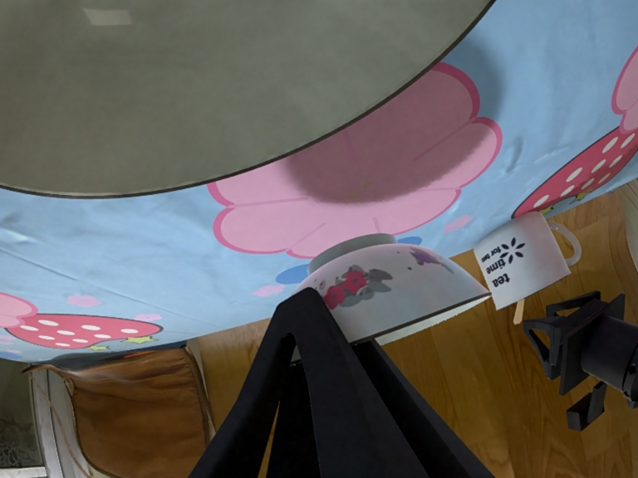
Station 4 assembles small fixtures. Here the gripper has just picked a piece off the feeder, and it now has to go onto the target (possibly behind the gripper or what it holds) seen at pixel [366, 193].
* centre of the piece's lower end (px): (352, 257)
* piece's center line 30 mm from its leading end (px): (376, 325)
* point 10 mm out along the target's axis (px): (373, 210)
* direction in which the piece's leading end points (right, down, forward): [-0.28, -0.87, 0.42]
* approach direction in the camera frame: [-0.26, -0.88, 0.41]
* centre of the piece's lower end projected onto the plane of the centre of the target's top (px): (330, 192)
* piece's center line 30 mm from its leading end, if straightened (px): (374, 325)
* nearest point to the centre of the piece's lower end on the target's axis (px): (390, 253)
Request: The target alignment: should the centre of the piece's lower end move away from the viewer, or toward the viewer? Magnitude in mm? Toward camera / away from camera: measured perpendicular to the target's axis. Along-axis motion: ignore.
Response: away, 12.9 mm
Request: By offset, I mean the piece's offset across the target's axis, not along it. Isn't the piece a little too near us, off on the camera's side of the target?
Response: Yes
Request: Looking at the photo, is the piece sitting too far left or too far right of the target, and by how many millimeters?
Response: Too far left, 16.0 mm
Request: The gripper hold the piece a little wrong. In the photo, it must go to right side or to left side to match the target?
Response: Right side
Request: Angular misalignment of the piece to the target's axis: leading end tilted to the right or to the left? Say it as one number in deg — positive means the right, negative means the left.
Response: -1
